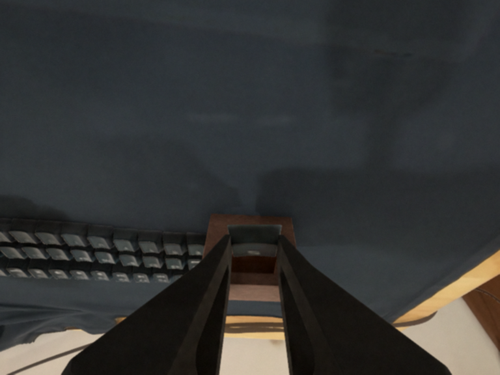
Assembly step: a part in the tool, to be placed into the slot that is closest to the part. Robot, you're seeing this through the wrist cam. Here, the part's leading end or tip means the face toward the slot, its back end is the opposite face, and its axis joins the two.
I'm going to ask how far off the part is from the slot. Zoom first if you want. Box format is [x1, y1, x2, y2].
[200, 220, 300, 320]
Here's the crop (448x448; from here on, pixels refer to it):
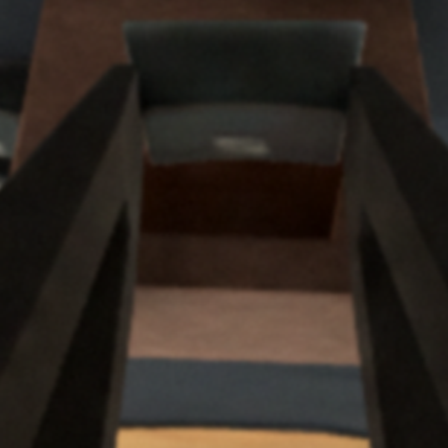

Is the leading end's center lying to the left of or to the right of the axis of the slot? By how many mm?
0.1 mm left

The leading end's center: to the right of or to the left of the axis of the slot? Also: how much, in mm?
0.1 mm left

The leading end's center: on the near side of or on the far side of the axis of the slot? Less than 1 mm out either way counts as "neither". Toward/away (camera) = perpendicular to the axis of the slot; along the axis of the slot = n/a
neither

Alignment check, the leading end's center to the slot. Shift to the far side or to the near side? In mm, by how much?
0.5 mm to the near side

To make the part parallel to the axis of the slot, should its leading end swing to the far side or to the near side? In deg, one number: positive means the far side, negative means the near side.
-5

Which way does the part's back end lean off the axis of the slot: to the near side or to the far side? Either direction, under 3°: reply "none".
Near side

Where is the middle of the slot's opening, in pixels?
[237, 191]

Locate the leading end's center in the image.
[243, 132]

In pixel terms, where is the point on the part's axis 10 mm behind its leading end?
[243, 89]

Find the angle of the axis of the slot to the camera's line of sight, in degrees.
30

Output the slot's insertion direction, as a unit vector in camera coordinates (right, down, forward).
[-0.05, 0.75, 0.66]

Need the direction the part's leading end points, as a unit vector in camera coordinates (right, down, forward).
[0.01, 0.70, 0.72]

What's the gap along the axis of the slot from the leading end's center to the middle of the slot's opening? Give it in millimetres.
13.0 mm

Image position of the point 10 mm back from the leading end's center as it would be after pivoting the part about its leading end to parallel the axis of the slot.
[249, 83]

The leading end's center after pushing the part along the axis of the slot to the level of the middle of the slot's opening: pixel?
[237, 188]
